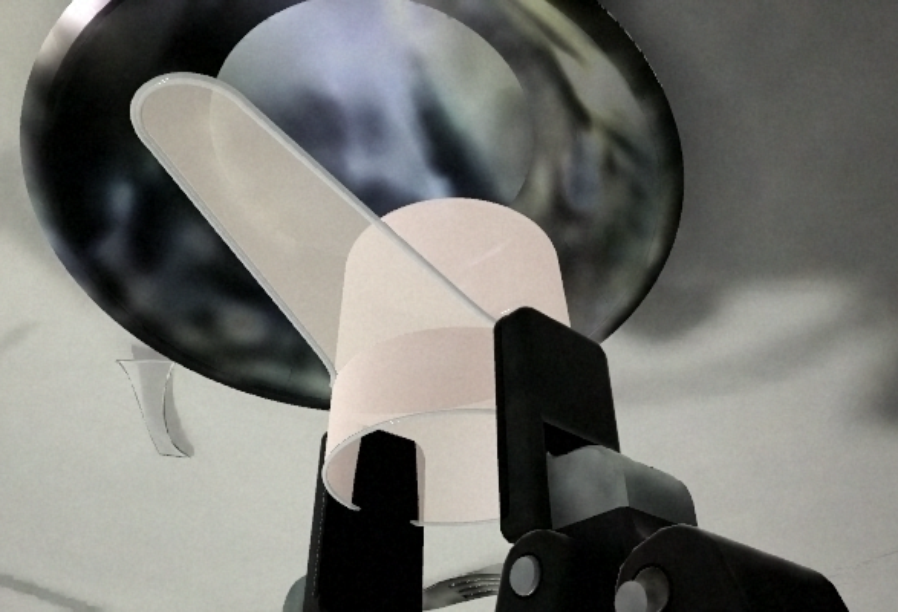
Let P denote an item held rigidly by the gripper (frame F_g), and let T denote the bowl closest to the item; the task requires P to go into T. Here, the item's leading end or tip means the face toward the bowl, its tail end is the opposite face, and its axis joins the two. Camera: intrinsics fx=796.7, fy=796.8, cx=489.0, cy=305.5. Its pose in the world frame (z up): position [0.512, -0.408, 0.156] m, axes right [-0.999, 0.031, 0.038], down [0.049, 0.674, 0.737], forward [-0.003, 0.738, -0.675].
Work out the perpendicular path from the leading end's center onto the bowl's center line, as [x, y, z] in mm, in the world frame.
[17.6, -6.2, 0.0]

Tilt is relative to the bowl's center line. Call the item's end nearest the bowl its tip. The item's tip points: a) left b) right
a

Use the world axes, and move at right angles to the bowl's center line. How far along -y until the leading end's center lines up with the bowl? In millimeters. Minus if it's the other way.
6.2

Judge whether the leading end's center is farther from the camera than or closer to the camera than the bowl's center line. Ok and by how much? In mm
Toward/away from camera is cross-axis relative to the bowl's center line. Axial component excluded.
Farther, 3.7 mm

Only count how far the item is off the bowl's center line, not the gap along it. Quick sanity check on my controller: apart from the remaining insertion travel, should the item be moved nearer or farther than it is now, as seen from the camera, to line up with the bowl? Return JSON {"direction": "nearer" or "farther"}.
{"direction": "nearer"}

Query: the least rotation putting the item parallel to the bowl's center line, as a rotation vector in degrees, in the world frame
[7, 1, 0]

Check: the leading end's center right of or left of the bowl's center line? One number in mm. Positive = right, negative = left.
18.2

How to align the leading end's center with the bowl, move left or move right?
Left

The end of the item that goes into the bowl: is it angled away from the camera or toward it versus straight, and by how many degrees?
Toward the camera, 7°

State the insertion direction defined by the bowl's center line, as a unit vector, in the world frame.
[0.00, 0.00, -1.00]

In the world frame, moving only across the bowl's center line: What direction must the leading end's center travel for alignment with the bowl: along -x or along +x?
+x

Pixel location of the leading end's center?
(452, 263)

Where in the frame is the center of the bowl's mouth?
(366, 231)

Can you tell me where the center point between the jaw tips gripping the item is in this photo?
(452, 378)

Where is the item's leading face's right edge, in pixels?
(552, 266)

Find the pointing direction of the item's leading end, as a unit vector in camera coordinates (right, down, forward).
[-0.06, -0.81, 0.58]

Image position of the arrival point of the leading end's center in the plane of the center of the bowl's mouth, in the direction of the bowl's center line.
(452, 249)
